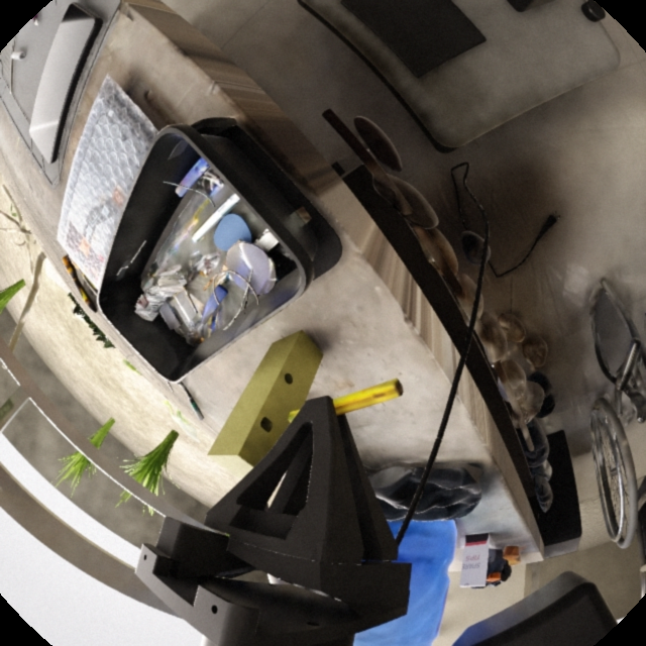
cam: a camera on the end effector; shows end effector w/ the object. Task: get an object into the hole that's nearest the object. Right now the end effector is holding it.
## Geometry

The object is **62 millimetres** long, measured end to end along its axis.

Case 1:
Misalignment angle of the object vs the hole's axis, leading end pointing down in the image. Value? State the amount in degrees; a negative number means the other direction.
4
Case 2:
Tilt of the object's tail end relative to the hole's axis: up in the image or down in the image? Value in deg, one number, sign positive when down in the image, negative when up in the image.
-4
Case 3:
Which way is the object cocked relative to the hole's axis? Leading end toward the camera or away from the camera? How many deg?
toward, 5 degrees
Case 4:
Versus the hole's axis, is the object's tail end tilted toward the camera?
no
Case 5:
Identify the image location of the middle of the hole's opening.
(266, 424)
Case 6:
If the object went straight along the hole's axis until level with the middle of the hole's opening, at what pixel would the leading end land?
(266, 423)
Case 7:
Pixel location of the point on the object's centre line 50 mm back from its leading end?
(377, 394)
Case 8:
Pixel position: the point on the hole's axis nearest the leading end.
(291, 420)
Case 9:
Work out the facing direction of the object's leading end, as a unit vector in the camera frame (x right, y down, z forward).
[-0.81, 0.39, 0.44]
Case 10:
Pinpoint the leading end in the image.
(292, 419)
